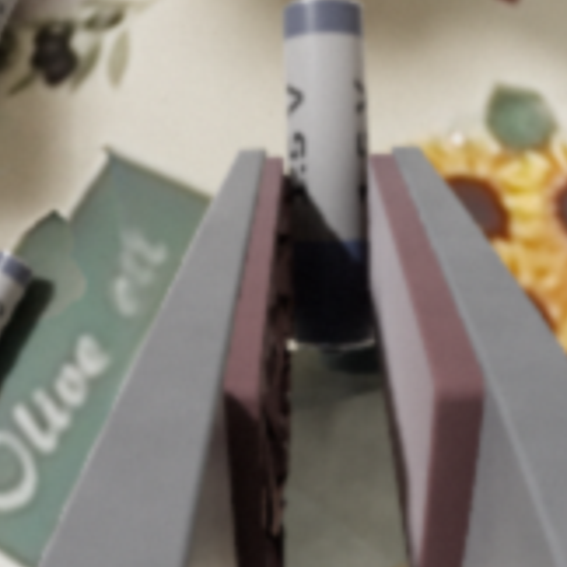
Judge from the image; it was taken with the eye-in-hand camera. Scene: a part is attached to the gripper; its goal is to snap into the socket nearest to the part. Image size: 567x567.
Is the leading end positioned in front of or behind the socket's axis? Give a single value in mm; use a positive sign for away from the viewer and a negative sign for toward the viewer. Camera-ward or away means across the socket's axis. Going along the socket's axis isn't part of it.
-1.3
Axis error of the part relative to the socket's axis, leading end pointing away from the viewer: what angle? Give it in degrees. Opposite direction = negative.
-8
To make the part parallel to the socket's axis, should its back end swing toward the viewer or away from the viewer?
Toward
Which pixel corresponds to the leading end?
[334, 353]
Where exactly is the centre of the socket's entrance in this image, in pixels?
[362, 359]
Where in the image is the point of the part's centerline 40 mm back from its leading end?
[323, 35]
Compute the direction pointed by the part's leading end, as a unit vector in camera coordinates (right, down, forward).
[0.03, 1.00, 0.05]
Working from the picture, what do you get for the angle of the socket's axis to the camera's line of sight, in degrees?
72°
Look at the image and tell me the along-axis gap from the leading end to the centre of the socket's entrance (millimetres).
1.2 mm
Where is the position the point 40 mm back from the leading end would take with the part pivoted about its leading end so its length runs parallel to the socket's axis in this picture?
[326, 27]
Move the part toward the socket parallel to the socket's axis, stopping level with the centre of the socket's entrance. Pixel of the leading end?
[334, 363]
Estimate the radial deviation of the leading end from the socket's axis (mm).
3.8 mm
